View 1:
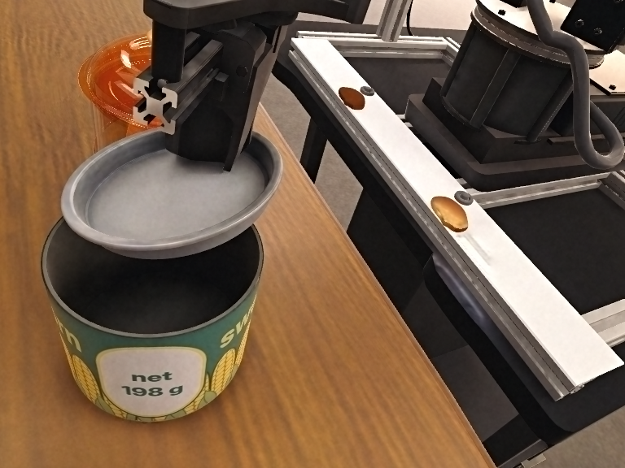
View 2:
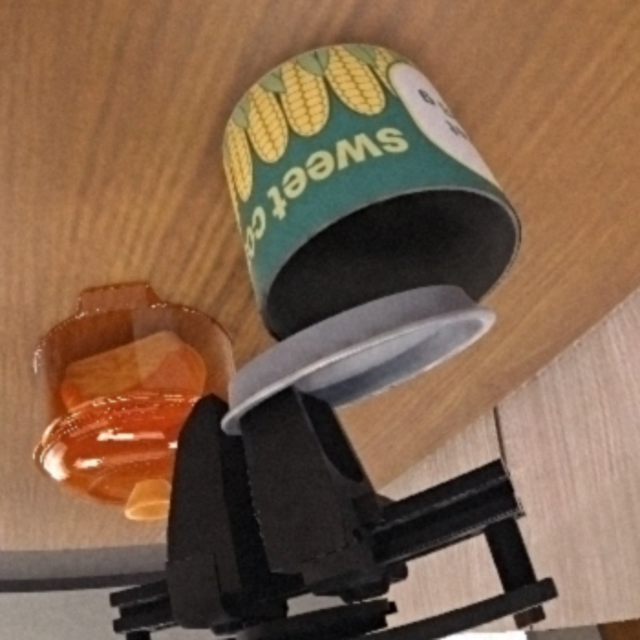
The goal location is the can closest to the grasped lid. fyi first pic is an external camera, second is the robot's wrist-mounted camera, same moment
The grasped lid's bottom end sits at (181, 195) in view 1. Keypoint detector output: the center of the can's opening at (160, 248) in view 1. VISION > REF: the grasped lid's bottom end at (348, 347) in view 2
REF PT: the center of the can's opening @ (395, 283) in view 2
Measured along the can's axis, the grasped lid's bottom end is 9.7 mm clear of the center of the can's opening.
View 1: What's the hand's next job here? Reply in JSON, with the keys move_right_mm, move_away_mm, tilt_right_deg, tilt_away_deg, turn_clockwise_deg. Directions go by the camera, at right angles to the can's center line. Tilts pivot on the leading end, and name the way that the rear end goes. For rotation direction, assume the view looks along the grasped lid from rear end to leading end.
{"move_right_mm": -6.4, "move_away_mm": -14.5, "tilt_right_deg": 14, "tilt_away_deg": -6, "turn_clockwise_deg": 0}

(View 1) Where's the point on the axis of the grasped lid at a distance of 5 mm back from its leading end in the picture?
(177, 182)

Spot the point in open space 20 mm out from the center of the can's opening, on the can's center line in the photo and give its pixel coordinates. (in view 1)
(159, 200)

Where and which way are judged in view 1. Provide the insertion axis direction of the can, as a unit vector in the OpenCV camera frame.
[-0.22, 0.69, 0.69]

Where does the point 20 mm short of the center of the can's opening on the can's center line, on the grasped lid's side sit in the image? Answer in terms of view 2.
(425, 355)

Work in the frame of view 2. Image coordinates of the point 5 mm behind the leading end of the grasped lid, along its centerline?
(356, 366)

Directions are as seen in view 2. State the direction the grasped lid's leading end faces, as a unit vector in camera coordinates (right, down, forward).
[-0.36, -0.88, 0.30]

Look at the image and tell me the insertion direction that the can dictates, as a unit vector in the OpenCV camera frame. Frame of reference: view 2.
[-0.25, -0.81, 0.53]

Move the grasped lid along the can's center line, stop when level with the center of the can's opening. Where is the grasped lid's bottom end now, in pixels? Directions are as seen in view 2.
(337, 313)

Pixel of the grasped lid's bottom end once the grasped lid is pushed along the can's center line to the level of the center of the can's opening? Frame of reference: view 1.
(181, 216)
